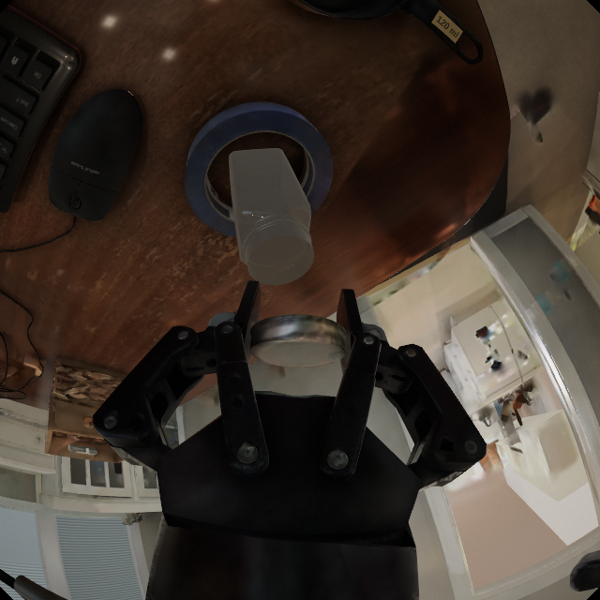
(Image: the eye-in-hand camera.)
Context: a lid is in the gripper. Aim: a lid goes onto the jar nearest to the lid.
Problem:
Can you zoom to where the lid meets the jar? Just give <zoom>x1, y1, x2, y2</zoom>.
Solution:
<zoom>190, 230, 380, 420</zoom>
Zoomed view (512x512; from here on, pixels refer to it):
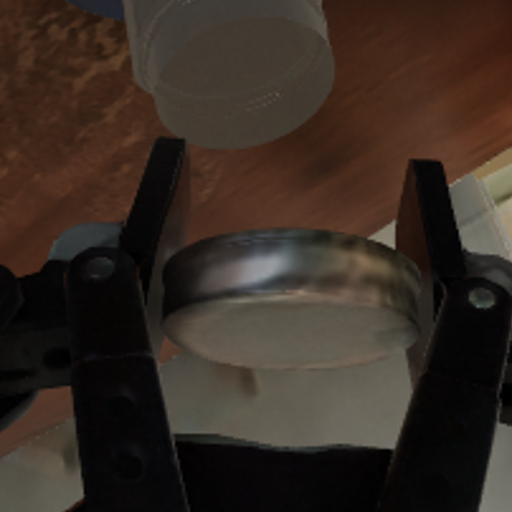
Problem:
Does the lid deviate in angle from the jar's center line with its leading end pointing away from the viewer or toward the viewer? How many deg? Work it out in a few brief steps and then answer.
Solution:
If it were straight, the lid would be seen about 62° from end-on
It's seen about 68° from end-on
Its rear end leans 68 - 62 = 6° away from the viewer, so its leading end points toward the viewer
=> toward, 6°
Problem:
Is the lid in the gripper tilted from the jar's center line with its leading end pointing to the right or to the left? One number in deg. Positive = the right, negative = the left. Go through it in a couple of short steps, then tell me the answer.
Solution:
Leading end at [291, 281]
10 mm back along its center line: [290, 335]
If it were straight, that would be at [305, 331]
The difference has a component of 16.3 px to the left
At about 5.89 px/mm, that's 16.3 / 5.89 = 2.8 mm
Its rear end leans asin(2.8 / 10) = 16° that way, so its leading end points to the right
=> 16
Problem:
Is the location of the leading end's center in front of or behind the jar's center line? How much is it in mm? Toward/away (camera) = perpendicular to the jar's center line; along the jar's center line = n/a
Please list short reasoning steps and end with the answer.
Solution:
Leading end at [291, 281], jar at [246, 88]
Gap along the axis ≈ 39.3 mm
Pushed straight on, it lands at [246, 118]
Its miss has a component of 28.5 px away from the viewer
Scale that way ≈ 3.33 px/mm
Offset = 28.5 / 3.33 = 8.6 mm
=> behind, 8.6 mm
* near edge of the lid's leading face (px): [270, 225]
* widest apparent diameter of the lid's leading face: 258 px
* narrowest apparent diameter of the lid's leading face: 97 px
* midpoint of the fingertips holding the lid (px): [297, 179]
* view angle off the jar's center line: 47°
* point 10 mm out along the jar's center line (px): [257, 126]
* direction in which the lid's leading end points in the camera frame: [0.03, -0.88, 0.48]
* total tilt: 17°
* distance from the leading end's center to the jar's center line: 8.7 mm
